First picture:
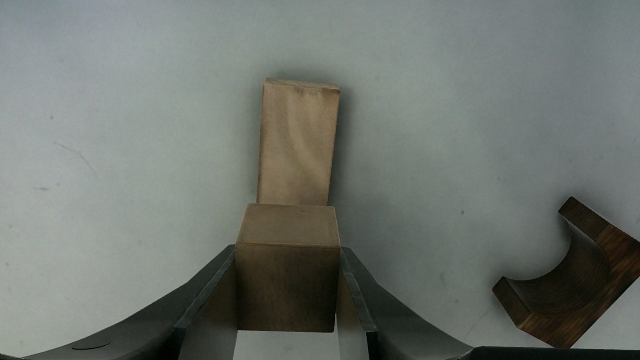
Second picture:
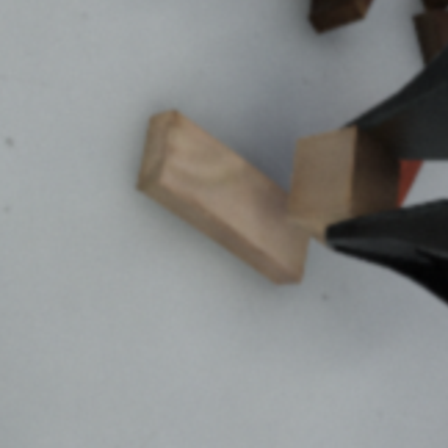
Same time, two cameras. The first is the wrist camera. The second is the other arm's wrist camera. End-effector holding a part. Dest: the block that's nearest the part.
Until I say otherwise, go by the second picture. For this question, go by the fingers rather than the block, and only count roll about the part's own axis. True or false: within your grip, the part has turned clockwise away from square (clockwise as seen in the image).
True
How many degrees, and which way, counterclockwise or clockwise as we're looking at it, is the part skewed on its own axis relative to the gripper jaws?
2 degrees clockwise
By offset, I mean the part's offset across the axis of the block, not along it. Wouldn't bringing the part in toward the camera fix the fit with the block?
Yes
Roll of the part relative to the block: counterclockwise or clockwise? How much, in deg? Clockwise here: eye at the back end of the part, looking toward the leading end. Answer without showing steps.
2° counterclockwise
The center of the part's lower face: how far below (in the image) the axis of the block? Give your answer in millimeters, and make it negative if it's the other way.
3
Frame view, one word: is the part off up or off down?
down
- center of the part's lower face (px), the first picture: [289, 242]
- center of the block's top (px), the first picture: [292, 193]
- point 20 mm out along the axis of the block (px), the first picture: [291, 214]
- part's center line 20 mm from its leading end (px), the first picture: [287, 272]
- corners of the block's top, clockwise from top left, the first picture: [262, 82], [341, 89], [317, 287], [251, 282]
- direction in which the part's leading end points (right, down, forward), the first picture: [-0.03, -0.34, 0.94]
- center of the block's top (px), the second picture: [244, 199]
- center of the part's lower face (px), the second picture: [314, 195]
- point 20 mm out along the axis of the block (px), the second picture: [281, 193]
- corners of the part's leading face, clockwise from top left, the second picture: [295, 138], [341, 172], [331, 252], [284, 219]
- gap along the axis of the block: 33 mm
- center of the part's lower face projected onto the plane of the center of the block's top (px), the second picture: [251, 205]
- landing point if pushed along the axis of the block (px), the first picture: [291, 204]
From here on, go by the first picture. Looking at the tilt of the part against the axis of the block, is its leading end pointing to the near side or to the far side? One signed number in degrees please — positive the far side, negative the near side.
1
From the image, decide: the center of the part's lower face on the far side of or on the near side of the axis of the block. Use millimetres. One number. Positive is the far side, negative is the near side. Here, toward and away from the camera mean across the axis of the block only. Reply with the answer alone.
5
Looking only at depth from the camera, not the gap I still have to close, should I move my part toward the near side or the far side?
Toward the near side.
